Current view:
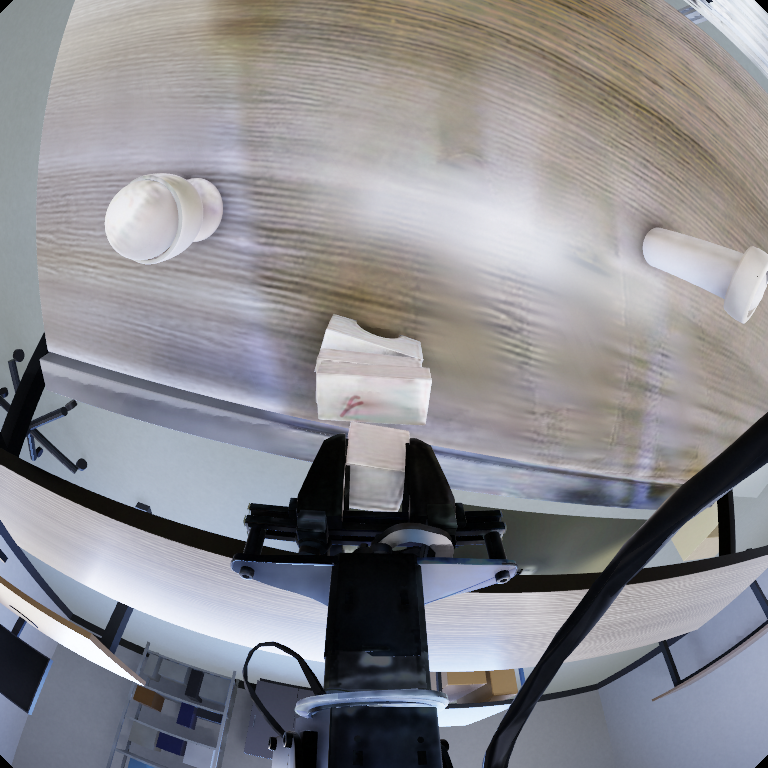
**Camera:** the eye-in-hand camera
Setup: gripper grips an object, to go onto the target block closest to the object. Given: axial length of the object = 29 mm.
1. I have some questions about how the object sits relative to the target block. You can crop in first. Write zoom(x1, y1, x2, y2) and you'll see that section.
zoom(250, 300, 440, 490)
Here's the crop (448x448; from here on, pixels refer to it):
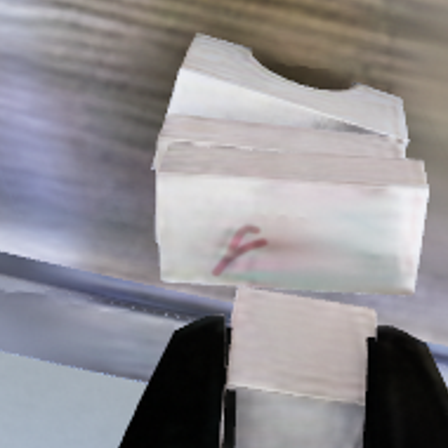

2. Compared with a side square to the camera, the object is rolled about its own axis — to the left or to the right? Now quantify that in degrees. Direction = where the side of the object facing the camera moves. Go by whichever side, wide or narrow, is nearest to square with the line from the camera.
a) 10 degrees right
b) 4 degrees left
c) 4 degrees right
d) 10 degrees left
a

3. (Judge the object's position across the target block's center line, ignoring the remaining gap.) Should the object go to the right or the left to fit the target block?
It should go to the left.

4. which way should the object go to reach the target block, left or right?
left

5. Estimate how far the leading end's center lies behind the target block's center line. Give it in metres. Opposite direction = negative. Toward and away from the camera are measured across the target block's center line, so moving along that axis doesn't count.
0.0130

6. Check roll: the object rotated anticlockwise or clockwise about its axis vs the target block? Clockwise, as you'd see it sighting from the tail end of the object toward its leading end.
clockwise

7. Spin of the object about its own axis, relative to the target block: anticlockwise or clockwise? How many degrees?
clockwise, 9 degrees

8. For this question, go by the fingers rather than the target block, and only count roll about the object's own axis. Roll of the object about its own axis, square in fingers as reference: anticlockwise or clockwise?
clockwise

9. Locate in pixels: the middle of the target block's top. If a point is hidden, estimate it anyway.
(289, 238)

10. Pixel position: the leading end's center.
(293, 348)

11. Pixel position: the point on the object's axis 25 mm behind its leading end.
(291, 433)

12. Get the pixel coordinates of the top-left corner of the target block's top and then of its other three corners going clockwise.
(155, 173), (430, 189), (414, 298), (159, 283)

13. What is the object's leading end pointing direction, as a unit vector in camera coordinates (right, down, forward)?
[-0.01, -0.51, 0.86]

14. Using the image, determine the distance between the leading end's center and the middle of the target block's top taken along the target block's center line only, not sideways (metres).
0.0226 m

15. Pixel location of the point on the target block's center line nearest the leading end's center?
(284, 297)

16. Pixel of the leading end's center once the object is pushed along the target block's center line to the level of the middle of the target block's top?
(297, 286)

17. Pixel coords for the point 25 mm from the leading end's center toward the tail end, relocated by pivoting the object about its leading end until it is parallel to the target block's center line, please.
(288, 431)
